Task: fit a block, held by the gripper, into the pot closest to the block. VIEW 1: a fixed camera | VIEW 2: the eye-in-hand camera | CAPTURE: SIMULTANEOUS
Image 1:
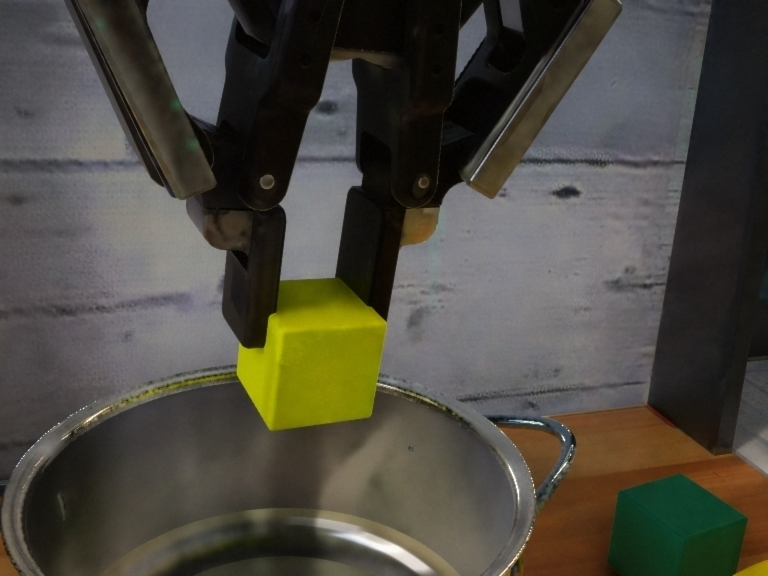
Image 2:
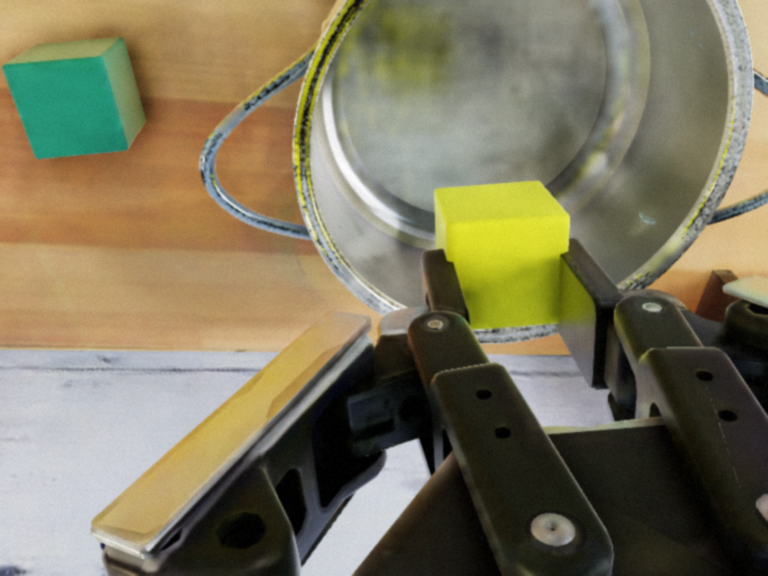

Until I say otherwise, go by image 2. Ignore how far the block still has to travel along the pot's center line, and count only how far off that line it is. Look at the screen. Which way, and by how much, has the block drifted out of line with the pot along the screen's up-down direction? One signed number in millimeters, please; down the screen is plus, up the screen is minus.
+18 mm

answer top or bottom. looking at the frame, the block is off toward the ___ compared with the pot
bottom

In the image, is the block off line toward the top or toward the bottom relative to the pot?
Toward the bottom

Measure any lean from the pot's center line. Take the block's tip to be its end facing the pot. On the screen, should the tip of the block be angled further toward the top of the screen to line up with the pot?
Yes

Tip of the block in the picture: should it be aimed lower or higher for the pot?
higher

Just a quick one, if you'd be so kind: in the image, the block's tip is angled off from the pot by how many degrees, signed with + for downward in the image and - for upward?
+7°

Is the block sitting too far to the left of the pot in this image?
Yes

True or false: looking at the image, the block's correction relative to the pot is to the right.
True

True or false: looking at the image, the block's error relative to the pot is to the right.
False

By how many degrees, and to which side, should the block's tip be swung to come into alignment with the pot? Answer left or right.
4 degrees, left
